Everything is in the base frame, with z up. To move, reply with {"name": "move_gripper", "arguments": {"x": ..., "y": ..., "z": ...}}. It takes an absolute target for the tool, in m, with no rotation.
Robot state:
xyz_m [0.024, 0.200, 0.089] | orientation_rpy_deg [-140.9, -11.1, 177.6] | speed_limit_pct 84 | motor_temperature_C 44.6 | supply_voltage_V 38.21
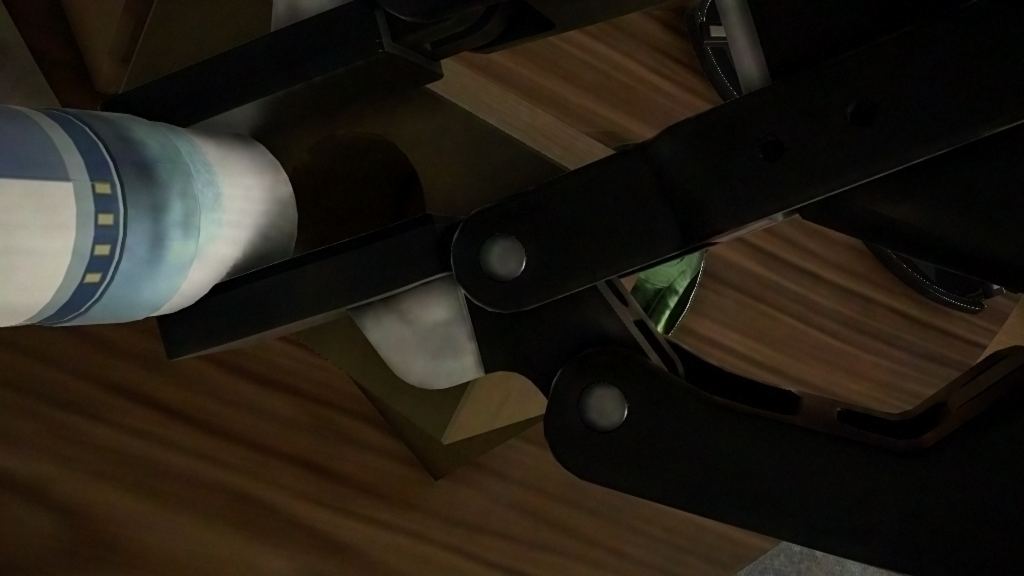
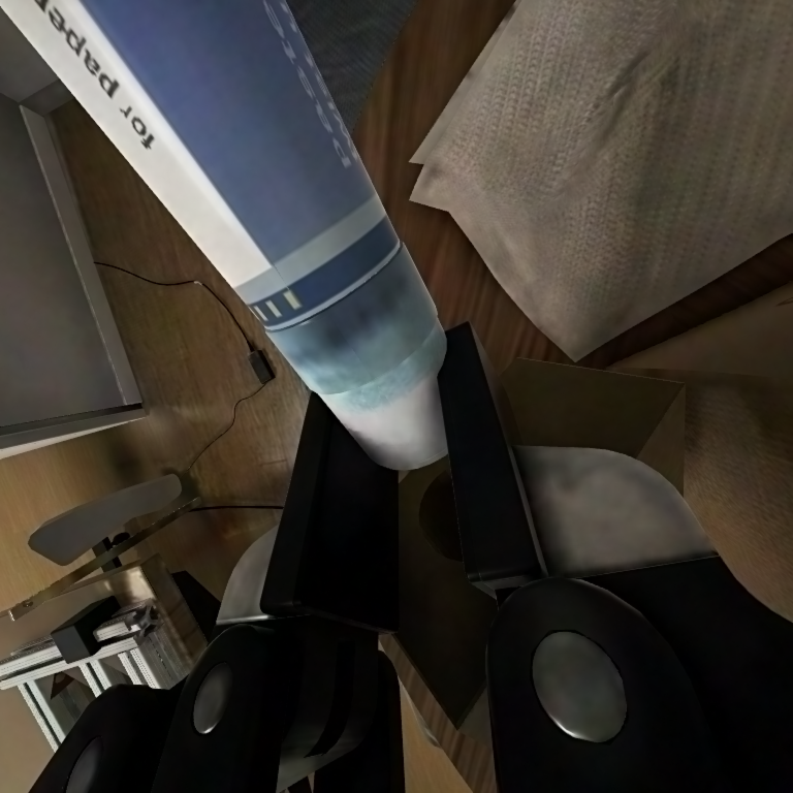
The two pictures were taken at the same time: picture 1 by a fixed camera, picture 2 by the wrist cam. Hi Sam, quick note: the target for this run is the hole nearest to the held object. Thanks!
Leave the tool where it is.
{"name": "move_gripper", "arguments": {"x": 0.024, "y": 0.200, "z": 0.089}}
